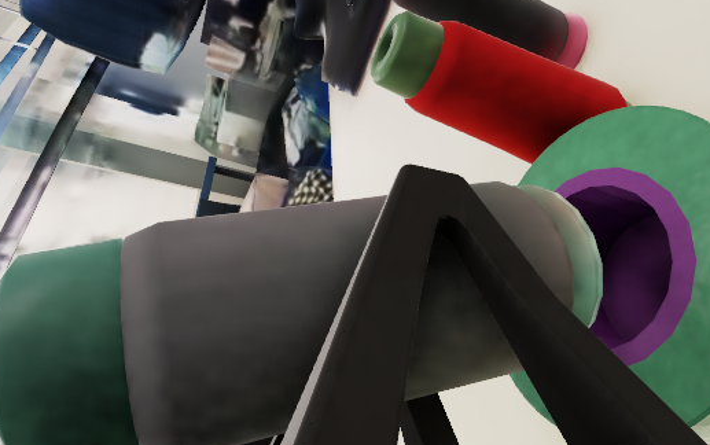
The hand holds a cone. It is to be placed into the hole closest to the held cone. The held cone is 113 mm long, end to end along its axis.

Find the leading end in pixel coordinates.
[530, 267]

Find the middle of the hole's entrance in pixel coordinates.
[587, 265]

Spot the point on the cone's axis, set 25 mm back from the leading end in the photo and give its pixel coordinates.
[459, 278]

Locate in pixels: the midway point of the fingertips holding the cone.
[394, 237]

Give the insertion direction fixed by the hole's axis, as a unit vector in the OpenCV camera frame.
[0.87, 0.19, 0.46]

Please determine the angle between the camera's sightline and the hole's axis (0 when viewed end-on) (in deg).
42.0

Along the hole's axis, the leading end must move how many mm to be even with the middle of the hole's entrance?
23.2 mm

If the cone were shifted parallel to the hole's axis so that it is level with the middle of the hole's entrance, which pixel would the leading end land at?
[586, 279]

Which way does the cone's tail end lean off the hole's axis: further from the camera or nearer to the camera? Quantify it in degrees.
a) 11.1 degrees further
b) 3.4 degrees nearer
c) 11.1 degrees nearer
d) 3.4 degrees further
b

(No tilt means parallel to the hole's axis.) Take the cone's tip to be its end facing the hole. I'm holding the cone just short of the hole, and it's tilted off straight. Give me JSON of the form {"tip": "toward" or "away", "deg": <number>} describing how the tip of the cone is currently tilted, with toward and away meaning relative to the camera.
{"tip": "away", "deg": 3.4}

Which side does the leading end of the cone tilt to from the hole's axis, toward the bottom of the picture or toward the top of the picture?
Up

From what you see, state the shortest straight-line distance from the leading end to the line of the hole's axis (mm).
4.3
